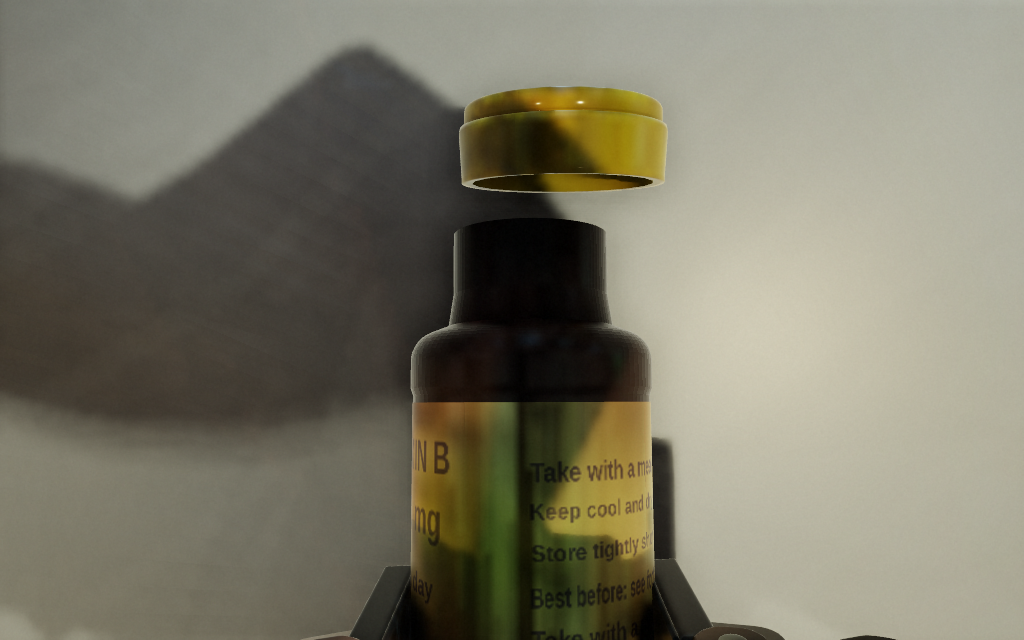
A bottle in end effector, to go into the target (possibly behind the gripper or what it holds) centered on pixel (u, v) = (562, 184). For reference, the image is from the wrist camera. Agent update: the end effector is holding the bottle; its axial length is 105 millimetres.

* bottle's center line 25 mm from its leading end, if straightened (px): (530, 353)
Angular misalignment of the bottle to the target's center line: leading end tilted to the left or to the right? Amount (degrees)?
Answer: 1° left
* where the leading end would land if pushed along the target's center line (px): (529, 187)
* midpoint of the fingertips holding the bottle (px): (532, 606)
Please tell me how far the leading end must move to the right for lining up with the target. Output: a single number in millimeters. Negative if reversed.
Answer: 6.6
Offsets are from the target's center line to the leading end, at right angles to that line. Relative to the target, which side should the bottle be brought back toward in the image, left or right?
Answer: Right
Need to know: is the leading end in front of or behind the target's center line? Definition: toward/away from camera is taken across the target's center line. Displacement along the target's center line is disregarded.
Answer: behind
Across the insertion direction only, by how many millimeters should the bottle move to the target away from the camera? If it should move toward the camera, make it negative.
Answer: -6.2 mm
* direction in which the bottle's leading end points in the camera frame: [0.00, -0.99, 0.11]
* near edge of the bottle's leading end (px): (528, 217)
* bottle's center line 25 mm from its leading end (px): (530, 354)
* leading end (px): (530, 236)
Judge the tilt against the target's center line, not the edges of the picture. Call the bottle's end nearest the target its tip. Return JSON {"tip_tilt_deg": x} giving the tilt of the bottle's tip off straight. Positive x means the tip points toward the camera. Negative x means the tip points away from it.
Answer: {"tip_tilt_deg": -11}
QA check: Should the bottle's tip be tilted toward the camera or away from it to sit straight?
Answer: The tip should be tilted 11° toward the camera.
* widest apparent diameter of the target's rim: 180 px
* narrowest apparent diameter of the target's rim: 18 px
